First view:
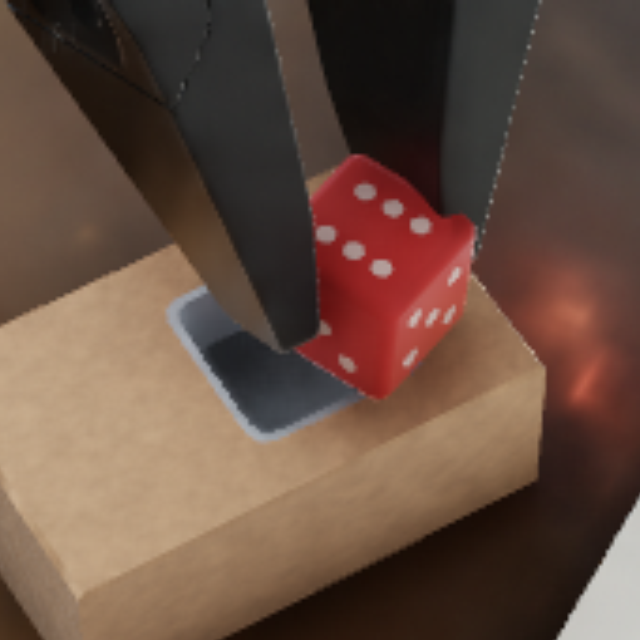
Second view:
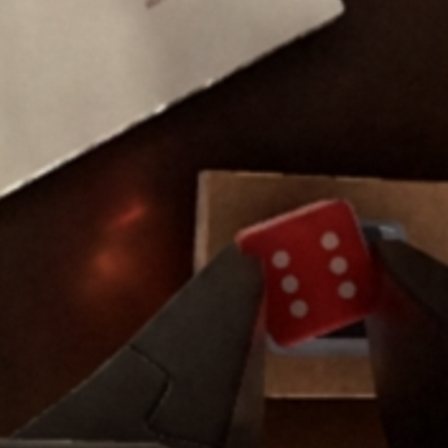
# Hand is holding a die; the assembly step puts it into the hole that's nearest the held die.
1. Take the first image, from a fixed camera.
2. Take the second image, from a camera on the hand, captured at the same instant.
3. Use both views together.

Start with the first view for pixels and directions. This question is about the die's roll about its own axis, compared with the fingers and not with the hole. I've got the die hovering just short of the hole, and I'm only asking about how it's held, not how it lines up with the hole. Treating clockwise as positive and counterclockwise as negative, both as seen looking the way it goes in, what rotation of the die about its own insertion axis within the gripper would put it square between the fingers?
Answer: 19.5°
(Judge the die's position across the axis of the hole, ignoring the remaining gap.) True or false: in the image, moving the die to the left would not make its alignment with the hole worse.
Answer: True
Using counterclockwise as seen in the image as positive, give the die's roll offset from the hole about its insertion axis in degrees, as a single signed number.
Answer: 23.1
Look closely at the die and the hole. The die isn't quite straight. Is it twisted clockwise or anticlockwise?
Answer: anticlockwise
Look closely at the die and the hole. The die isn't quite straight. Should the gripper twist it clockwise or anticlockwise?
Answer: clockwise
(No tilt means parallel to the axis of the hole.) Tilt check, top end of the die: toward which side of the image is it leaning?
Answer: Right
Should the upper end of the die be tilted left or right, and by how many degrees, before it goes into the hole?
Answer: Left, 3.0 degrees
